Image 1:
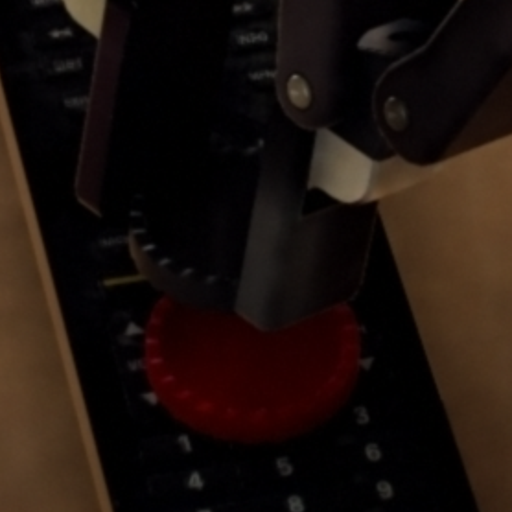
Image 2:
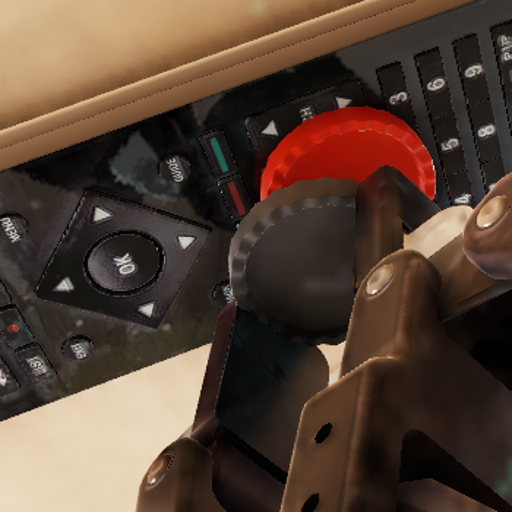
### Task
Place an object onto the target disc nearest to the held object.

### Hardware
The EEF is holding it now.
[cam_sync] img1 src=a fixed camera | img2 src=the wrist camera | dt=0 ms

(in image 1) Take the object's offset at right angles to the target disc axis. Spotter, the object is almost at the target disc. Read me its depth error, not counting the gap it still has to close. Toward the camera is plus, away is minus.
-8.7 mm
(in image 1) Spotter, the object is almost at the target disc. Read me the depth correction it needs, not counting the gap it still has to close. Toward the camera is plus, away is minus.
+8.7 mm
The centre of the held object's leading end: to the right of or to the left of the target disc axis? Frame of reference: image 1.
Left
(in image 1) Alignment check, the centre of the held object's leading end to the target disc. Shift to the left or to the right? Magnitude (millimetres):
2.8 mm right
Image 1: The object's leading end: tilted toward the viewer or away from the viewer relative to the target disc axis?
Toward
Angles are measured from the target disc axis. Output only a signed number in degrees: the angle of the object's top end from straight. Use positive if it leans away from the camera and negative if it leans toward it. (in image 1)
7
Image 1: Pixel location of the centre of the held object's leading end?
(237, 245)
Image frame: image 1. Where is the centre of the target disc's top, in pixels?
(253, 337)
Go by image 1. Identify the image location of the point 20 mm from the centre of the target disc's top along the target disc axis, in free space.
(255, 250)
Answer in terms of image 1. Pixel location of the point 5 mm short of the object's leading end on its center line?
(237, 220)
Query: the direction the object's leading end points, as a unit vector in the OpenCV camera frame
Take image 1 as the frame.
[-0.03, 0.73, 0.68]
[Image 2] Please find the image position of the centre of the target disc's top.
(352, 198)
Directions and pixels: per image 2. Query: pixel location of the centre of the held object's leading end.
(321, 253)
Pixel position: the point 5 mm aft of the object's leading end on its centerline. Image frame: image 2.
(325, 271)
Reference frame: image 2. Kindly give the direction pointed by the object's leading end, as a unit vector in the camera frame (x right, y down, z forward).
[-0.12, -0.53, 0.84]
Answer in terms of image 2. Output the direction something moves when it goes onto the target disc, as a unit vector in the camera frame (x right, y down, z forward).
[-0.23, -0.50, 0.83]
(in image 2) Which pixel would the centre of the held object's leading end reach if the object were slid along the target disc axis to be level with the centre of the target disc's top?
(307, 218)
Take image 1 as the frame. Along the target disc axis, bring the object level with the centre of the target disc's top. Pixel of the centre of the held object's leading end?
(236, 294)
